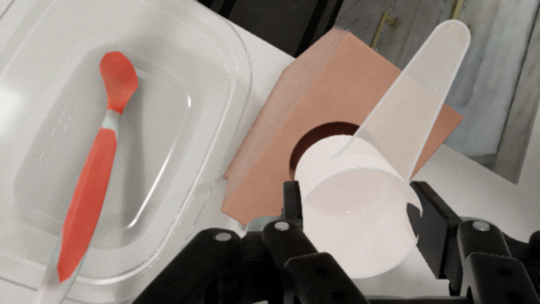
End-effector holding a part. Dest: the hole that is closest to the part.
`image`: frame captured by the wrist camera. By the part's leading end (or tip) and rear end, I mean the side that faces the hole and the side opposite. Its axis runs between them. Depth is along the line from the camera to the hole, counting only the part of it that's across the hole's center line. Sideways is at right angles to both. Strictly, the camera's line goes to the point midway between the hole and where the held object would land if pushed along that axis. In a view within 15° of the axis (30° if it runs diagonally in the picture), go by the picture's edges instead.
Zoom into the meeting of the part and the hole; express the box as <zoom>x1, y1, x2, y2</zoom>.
<zoom>260, 90, 420, 250</zoom>
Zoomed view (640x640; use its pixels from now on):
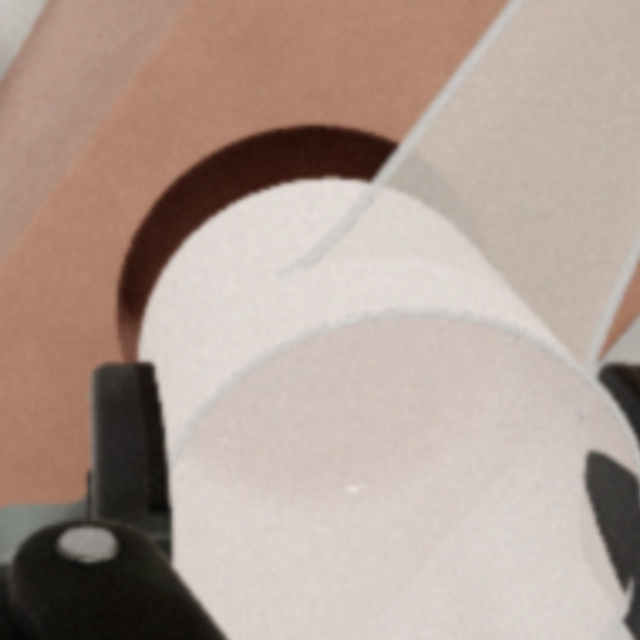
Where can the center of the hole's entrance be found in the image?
(304, 308)
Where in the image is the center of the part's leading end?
(316, 343)
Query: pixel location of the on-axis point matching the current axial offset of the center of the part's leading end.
(308, 317)
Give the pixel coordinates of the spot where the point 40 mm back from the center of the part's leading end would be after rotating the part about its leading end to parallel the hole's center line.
(382, 501)
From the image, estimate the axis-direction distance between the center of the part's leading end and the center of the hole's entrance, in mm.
3.0 mm
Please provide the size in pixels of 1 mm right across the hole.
8.1
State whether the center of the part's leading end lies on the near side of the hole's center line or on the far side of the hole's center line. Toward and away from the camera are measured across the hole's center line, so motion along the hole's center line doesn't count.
far side
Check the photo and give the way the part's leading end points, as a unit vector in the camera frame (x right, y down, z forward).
[0.00, -0.34, 0.94]
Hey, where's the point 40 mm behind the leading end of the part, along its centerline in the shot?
(381, 503)
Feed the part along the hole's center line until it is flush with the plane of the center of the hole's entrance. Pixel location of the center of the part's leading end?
(312, 334)
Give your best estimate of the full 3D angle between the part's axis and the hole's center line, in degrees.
0.3°
